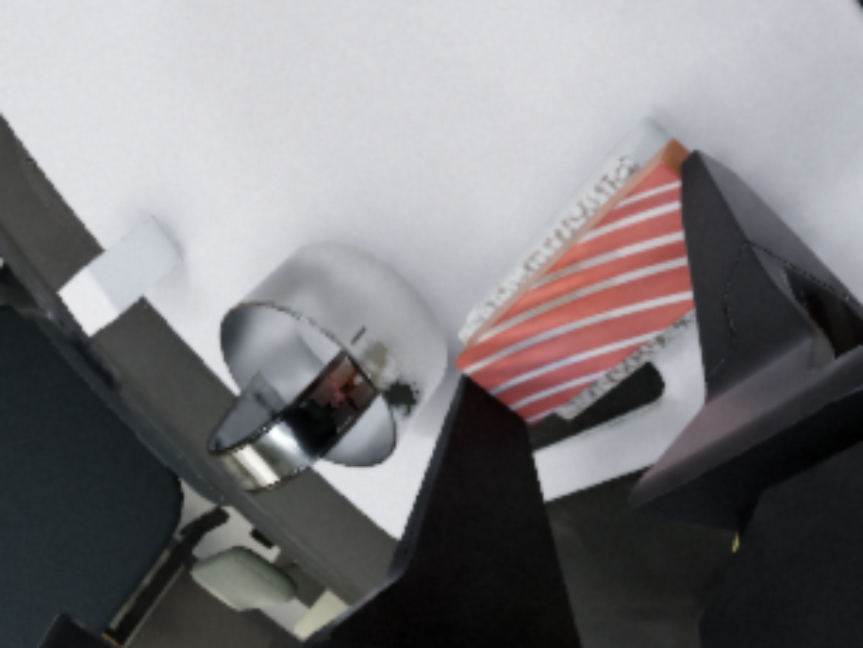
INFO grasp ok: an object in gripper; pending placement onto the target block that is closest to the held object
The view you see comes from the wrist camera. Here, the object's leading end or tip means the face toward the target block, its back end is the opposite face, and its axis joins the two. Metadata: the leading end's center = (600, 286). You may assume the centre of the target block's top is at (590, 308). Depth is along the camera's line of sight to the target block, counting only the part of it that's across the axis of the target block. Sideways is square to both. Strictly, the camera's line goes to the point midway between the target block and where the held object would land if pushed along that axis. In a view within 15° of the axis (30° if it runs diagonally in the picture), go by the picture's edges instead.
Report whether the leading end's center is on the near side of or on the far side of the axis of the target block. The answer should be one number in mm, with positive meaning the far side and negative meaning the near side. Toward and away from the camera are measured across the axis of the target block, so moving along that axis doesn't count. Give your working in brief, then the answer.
Leading end at (600, 286), target block at (590, 308)
Gap along the axis ≈ 2.5 mm
Pushed straight on, it lands at (603, 279)
Its miss has a component of 32.1 px to the near side
Scale that way ≈ 3.53 px/mm
Offset = 32.1 / 3.53 = 9.1 mm
=> -9.1

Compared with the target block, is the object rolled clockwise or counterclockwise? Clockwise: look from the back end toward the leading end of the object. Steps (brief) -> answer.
Across its leading end, its midline runs from (555, 249) to (643, 321)
Matched to the target block, that would run from (554, 250) to (644, 320)
So it's rolled about 2° clockwise
=> clockwise

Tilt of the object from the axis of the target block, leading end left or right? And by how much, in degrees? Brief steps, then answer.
Leading end at (600, 286)
10 mm back along its center line: (587, 315)
If it were straight, that would be at (586, 313)
The difference has a component of 1.6 px right
At about 4.97 px/mm, that's 1.6 / 4.97 = 0.3 mm
Its back end leans asin(0.3 / 10) = 2° that way, so its leading end points left
=> left, 2 deg

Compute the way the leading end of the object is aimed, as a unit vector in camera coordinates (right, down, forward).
[0.26, -0.57, 0.78]

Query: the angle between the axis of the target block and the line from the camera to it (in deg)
41 deg

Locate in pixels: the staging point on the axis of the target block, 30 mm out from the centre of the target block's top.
(545, 399)

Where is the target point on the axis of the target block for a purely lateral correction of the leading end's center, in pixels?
(587, 315)
